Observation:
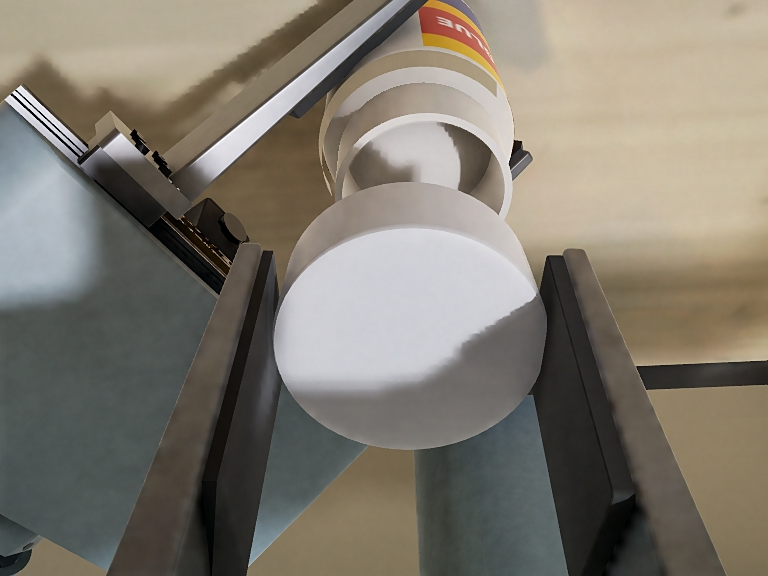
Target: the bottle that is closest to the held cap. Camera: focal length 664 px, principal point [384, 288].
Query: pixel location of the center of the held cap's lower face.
[407, 296]

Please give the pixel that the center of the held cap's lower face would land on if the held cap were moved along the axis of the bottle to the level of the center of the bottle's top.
[403, 197]

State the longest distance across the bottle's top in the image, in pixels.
179 px

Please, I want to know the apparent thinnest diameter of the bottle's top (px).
154 px

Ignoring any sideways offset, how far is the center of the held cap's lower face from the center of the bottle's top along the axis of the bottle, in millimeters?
40.4 mm

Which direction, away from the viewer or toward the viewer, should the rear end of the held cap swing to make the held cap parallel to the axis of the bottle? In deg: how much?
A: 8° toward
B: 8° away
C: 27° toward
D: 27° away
B

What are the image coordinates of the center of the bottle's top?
[423, 196]

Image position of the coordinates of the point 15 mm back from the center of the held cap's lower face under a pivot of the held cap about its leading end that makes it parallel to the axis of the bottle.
[409, 345]

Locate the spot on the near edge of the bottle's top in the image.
[419, 112]

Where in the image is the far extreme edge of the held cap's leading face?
[414, 390]

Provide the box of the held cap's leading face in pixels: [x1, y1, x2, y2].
[285, 182, 530, 390]

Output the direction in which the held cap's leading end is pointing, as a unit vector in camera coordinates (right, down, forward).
[0.00, -0.52, 0.86]

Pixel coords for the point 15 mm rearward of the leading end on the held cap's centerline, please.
[409, 337]
